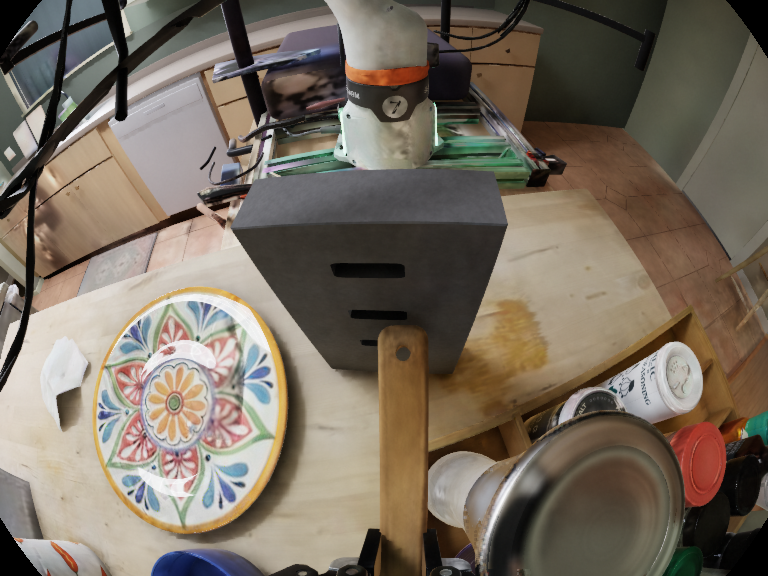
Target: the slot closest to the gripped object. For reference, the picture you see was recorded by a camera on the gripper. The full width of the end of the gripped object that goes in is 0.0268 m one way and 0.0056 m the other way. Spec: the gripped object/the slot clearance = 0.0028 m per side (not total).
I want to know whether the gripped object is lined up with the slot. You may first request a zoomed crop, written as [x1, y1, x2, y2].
[300, 260, 520, 480]
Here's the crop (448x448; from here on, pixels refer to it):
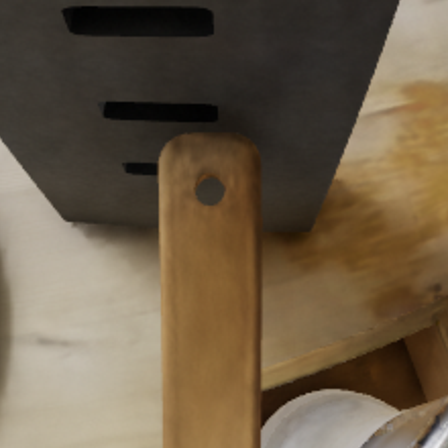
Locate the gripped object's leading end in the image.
(209, 135)
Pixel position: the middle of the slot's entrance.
(158, 112)
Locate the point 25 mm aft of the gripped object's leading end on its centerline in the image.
(210, 228)
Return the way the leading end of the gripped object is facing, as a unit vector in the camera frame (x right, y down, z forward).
[0.01, -0.91, 0.41]
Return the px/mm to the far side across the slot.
1.6
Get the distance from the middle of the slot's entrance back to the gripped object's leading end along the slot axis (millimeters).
6.4
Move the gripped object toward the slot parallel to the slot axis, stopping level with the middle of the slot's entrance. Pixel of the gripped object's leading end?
(210, 114)
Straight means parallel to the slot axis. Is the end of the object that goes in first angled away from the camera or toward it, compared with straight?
toward
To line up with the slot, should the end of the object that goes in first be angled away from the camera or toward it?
away
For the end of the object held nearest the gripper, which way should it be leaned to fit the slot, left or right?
left
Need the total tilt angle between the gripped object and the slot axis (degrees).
8
